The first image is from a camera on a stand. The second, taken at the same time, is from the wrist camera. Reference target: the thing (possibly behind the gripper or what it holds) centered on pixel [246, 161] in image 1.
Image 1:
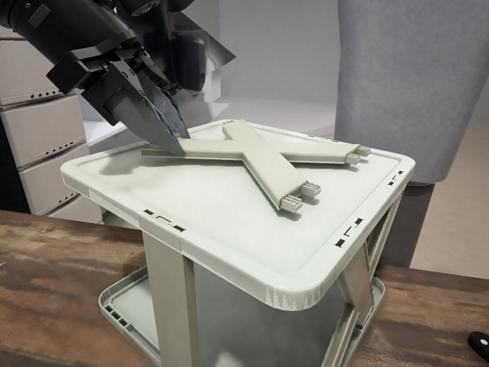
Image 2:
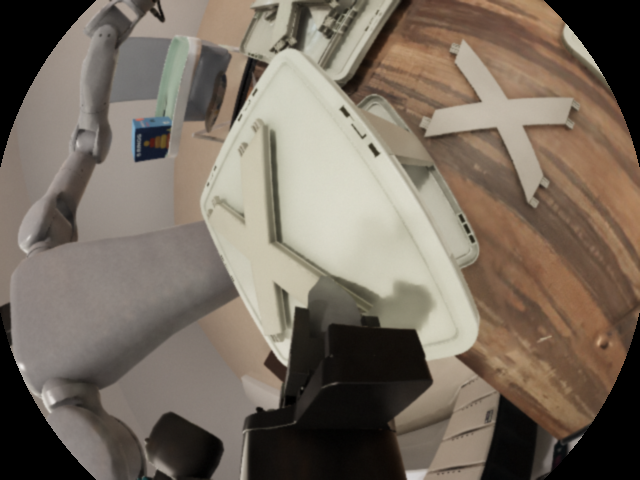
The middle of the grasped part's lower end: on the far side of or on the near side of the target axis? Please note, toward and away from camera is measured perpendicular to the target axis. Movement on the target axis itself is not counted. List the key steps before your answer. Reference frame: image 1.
Image 1: leading end at (255, 154), target at (246, 161)
Image 2: leading end at (266, 250), target at (277, 248)
Let g be the gap along the axis, d the offset away from image 1's camera, and s the offset to the right in image 1
s ≈ 8.5 mm
In image 1 it looks 6.3 mm out along the axis: 0.93 g + 0.36 d - 0.01 s = 6.3
In image 2 it looks -1.9 mm across the axis (down is positive): 0.74 d - 0.67 s = -1.9
Solving: g = 4.9 mm, d = 5.1 mm
Answer: Far side
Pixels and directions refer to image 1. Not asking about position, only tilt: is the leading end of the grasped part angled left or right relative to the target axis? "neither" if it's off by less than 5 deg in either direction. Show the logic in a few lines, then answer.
Leading end at (255, 154)
10 mm back along its center line: (255, 144)
If it were straight, that would be at (255, 144)
The difference has a component of 0.1 px right
At about 1.06 px/mm, that's 0.1 / 1.06 = 0.1 mm
Its tail end leans asin(0.1 / 10) = 1° that way, so its leading end points left
Answer: neither
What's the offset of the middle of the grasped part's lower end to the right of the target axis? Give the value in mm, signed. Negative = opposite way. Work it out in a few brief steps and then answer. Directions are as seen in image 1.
Leading end at (255, 154), target at (246, 161)
Gap along the axis ≈ 4.8 mm
Pushed straight on, it lands at (254, 159)
Its miss has a component of 8.9 px right
Scale that way ≈ 1.04 px/mm
Offset = 8.9 / 1.04 = 8.6 mm
Answer: 8.6
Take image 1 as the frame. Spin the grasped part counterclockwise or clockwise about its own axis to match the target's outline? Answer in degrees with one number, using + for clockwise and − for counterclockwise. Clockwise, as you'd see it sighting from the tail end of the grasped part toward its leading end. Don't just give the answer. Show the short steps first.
Across its leading end, its midline runs from (193, 136) to (339, 179)
Matched to the target, that would run from (193, 136) to (339, 179)
So it's rolled about 0°
Answer: 0
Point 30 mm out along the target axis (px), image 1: (246, 130)
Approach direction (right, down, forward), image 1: [-0.02, 0.90, 0.43]
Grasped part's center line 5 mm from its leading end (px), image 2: (262, 252)
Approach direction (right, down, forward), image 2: [0.62, -0.27, 0.74]
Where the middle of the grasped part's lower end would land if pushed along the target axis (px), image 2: (270, 248)
